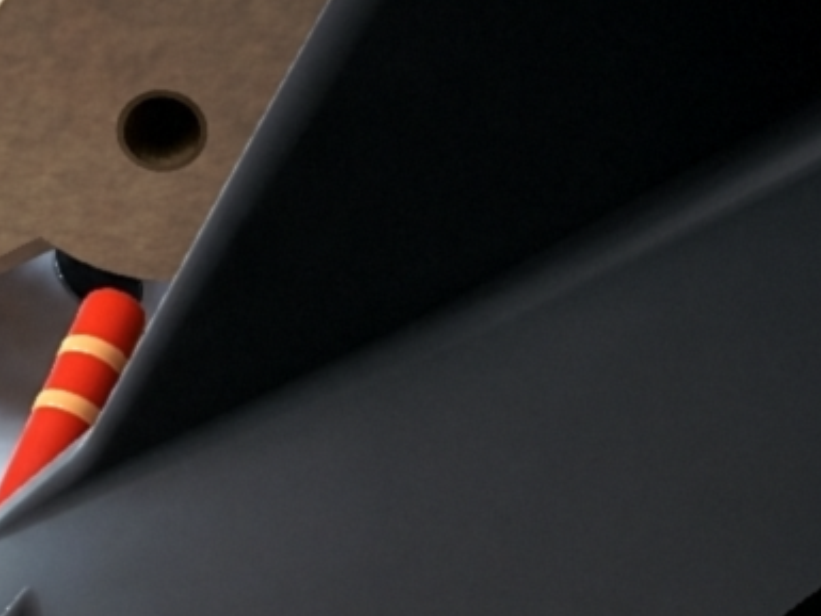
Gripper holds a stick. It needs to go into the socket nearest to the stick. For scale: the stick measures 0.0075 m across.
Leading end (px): (119, 304)
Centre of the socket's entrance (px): (161, 132)
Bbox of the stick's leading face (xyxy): [88, 282, 150, 324]
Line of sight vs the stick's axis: 58°
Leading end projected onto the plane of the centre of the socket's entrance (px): (147, 169)
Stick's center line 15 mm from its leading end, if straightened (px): (96, 411)
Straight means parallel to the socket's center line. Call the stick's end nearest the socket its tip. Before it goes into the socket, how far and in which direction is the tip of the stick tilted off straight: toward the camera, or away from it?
12° toward the camera
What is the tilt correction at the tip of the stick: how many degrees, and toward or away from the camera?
12° away from the camera
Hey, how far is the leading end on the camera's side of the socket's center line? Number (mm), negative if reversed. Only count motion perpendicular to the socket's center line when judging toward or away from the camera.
-5.3
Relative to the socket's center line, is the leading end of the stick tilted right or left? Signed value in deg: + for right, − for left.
11
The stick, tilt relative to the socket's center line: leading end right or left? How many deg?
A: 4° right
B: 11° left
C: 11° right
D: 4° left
C
